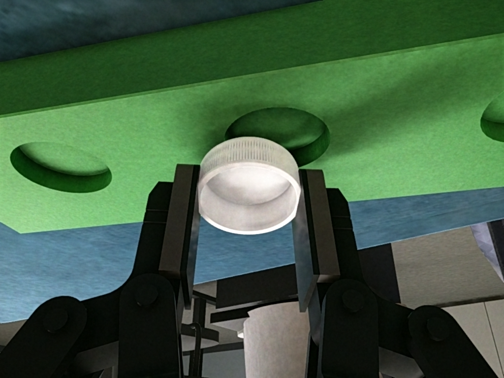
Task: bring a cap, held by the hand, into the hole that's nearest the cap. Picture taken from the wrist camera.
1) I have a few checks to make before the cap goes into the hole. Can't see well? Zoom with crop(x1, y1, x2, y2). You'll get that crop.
crop(100, 30, 390, 320)
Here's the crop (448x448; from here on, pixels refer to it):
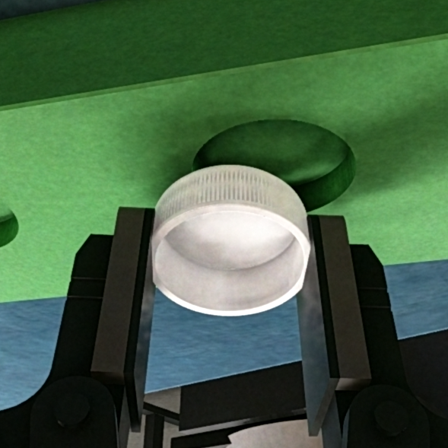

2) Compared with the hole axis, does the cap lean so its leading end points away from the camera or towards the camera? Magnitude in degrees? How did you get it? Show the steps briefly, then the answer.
If it were straight, the cap would be seen about 58° from end-on
It's seen about 44° from end-on
Its rear end leans 58 - 44 = 14° towards the camera, so its leading end points away from the camera
=> 14° away

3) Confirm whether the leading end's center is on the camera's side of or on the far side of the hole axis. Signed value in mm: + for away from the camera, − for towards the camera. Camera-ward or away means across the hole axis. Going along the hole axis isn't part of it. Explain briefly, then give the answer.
Leading end at (229, 218), hole at (273, 173)
Gap along the axis ≈ 6.2 mm
Pushed straight in, it lands at (230, 193)
Its miss has a component of 19.5 px away from the camera
Scale that way ≈ 2.79 px/mm
Offset = 19.5 / 2.79 = 7.0 mm
=> 7.0

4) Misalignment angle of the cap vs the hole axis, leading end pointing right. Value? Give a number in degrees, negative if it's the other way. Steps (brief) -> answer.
Leading end at (229, 218)
10 mm back along its center line: (229, 253)
If it were straight, that would be at (229, 260)
The difference has a component of 1.0 px right
At about 5.02 px/mm, that's 1.0 / 5.02 = 0.2 mm
Its rear end leans asin(0.2 / 10) = 1° that way, so its leading end points left
=> -1

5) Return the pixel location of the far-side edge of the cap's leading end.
(232, 267)

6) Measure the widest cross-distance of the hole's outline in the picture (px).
165

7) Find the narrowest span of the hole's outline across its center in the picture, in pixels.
98

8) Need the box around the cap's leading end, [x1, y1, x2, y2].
[156, 160, 303, 267]

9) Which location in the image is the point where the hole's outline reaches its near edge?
(276, 119)

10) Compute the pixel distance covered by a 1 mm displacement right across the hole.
4.9
